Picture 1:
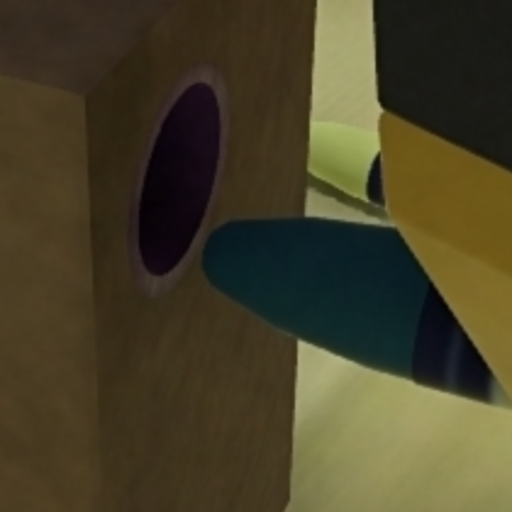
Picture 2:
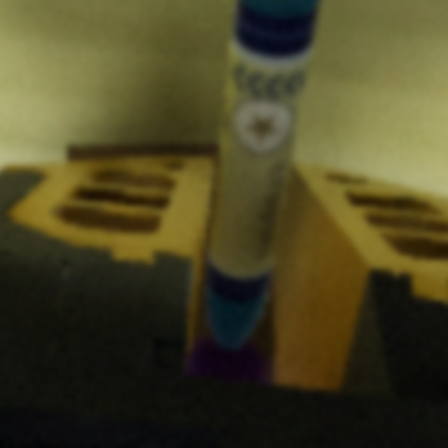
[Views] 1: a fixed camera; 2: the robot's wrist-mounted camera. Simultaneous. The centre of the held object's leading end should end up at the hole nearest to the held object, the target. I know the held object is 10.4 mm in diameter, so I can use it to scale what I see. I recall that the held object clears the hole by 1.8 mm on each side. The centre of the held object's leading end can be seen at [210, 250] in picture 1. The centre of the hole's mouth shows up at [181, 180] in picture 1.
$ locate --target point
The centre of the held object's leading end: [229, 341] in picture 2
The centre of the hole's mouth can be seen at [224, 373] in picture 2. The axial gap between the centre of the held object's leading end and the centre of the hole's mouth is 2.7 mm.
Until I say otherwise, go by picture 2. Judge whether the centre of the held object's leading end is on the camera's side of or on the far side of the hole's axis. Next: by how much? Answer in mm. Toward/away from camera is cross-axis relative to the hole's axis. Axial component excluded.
Far side, 4.8 mm
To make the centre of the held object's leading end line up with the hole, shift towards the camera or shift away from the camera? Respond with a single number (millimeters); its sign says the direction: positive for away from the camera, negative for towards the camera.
-4.8
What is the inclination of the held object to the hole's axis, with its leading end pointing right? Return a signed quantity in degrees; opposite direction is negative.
-1.2
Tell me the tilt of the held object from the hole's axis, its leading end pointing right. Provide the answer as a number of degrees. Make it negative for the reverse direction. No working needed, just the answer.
-1.2
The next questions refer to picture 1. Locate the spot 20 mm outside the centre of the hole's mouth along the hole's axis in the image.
[455, 249]
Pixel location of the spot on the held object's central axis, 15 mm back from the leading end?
[411, 305]
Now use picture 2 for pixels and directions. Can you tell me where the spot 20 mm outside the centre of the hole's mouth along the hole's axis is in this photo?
[232, 297]
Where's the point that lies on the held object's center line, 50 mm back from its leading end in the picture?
[261, 119]
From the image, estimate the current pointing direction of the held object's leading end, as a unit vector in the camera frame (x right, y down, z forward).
[-0.07, 0.69, 0.72]
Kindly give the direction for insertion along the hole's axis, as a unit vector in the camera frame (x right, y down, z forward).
[-0.05, 0.70, 0.71]
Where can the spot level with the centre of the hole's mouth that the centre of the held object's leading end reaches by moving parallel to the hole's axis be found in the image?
[228, 350]
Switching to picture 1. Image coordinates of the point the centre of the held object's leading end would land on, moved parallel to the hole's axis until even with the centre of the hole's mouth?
[175, 241]
